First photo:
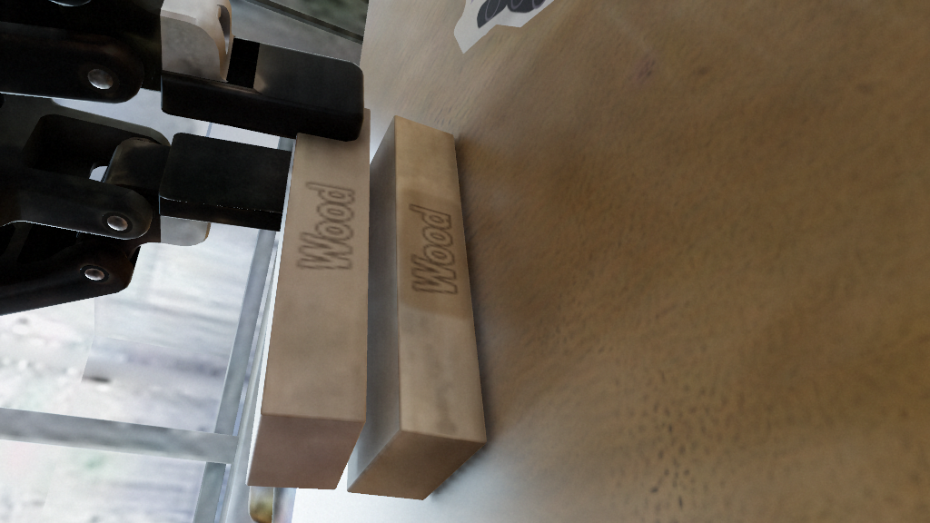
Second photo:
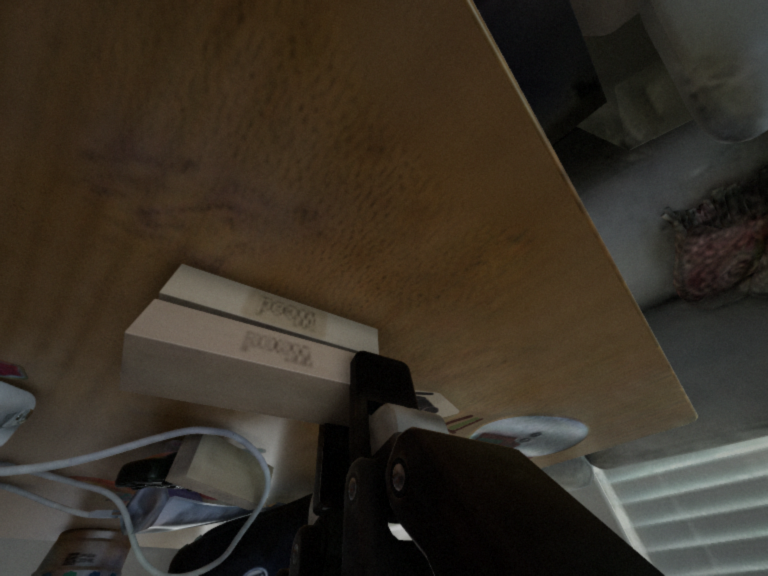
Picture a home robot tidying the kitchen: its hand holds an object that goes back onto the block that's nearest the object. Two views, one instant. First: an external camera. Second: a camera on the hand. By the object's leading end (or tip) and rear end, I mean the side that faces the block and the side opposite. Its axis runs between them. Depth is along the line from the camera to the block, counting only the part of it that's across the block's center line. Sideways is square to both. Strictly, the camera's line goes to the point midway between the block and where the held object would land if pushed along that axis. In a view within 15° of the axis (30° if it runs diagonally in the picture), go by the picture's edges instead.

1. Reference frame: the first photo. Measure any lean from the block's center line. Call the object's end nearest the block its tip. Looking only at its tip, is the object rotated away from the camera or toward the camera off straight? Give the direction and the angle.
Toward the camera, 6°

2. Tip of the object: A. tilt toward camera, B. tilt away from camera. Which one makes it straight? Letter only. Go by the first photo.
B

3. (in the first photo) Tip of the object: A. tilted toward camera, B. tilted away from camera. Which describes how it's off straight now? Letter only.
A

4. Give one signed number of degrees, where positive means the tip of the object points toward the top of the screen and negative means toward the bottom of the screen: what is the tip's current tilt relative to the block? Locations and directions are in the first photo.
5

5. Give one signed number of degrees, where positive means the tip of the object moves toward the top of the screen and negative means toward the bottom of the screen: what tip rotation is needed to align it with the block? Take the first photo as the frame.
-5

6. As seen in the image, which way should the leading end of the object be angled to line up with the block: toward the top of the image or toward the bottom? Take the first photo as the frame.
bottom
